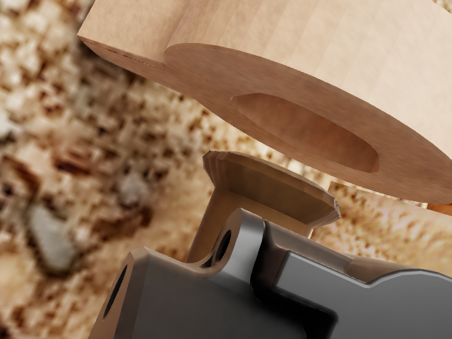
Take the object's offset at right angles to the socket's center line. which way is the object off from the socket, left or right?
left
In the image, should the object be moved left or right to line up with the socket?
Right
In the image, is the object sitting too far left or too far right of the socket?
Left
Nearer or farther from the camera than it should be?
farther
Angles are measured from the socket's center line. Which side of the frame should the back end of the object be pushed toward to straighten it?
Left
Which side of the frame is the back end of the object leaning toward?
Right
